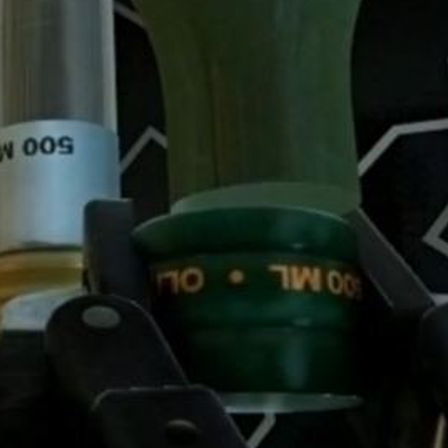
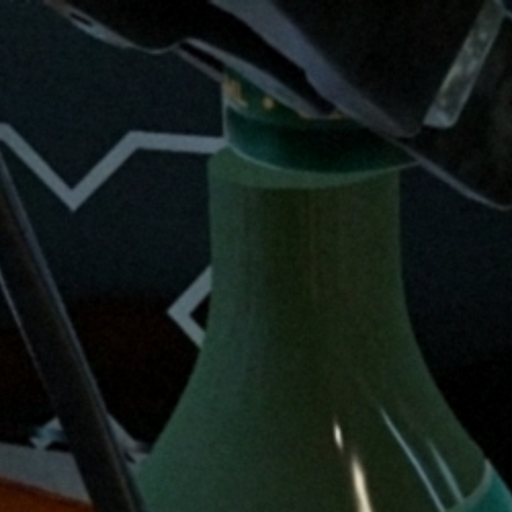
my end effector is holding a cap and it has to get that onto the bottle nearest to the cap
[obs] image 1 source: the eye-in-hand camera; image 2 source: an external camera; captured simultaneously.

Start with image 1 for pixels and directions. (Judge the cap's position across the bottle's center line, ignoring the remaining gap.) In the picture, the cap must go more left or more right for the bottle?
More right
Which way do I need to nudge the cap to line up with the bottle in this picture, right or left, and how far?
Right, 3.4 mm
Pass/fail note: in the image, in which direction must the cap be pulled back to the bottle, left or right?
Right
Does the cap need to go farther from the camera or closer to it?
Closer to the camera, by 4.3 mm.
